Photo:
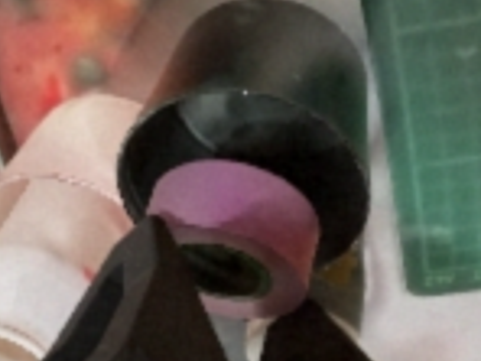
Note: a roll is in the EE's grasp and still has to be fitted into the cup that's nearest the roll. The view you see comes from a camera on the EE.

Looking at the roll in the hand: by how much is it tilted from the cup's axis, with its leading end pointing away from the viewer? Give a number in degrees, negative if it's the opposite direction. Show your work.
If it were straight, the roll would be seen about 44° from end-on
It's seen about 57° from end-on
Its back end leans 57 - 44 = 13° away from the viewer, so its leading end points toward the viewer
Answer: -13
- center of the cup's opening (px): x=240, y=197
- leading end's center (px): x=236, y=214
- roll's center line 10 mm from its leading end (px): x=226, y=247
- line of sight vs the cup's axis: 42°
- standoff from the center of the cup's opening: 6.1 mm
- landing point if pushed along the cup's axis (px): x=240, y=197
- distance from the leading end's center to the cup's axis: 0.3 mm
